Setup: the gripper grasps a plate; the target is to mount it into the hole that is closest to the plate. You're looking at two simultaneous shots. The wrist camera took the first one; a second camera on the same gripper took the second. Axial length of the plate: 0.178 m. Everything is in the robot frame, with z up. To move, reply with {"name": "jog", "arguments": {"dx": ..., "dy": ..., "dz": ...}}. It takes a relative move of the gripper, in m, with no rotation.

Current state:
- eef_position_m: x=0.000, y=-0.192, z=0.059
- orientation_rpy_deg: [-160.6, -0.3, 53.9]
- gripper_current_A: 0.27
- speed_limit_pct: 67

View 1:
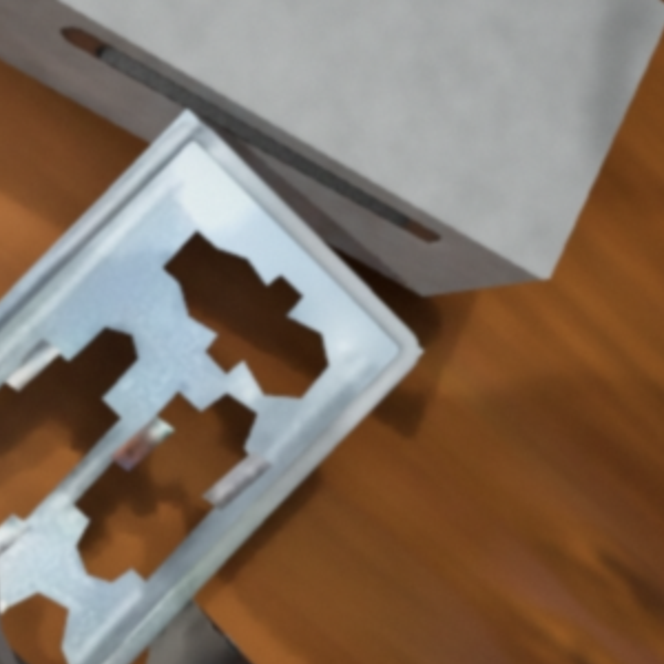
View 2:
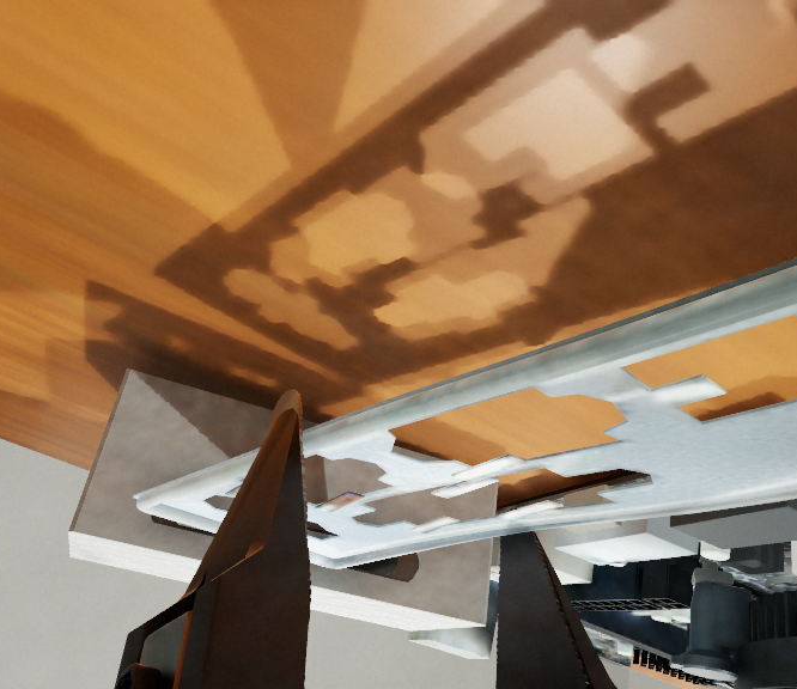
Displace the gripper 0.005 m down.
{"name": "jog", "arguments": {"dx": 0.000, "dy": 0.000, "dz": -0.005}}
